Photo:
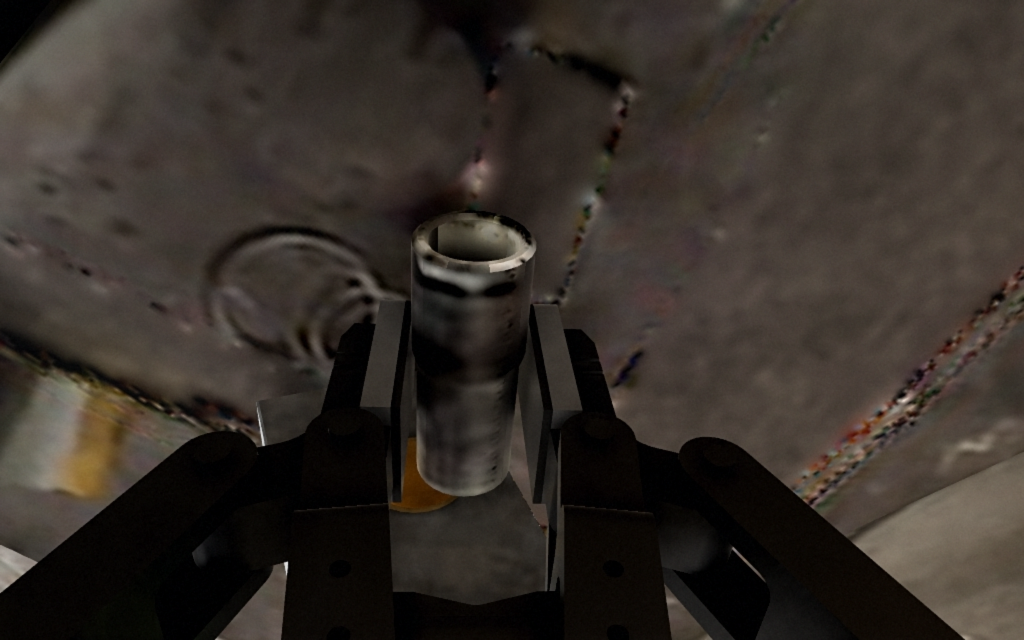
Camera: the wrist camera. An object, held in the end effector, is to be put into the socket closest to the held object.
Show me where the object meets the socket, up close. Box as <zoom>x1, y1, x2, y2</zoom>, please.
<zoom>170, 150, 640, 620</zoom>
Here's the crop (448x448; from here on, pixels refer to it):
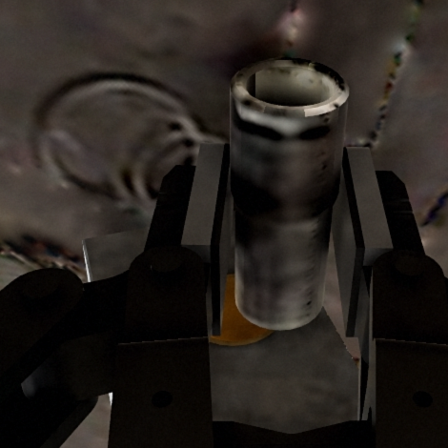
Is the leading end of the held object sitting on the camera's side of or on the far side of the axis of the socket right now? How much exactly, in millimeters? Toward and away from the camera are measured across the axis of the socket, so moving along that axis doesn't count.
Camera's side, 5.4 mm
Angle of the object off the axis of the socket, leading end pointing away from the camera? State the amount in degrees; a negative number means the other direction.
1
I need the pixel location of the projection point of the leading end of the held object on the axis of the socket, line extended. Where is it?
(234, 284)
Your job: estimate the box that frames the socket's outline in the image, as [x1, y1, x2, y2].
[189, 277, 279, 341]
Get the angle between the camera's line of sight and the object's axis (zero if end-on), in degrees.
45 deg
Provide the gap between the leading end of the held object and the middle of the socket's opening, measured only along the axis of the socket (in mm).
7.7 mm
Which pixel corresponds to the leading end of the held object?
(279, 300)
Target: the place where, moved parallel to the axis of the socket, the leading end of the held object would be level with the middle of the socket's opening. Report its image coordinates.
(278, 323)
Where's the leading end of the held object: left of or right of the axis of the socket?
Right
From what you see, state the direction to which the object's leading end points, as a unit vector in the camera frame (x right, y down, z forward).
[-0.07, 0.82, 0.56]
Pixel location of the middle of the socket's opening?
(234, 307)
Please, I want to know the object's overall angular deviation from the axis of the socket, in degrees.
1 deg
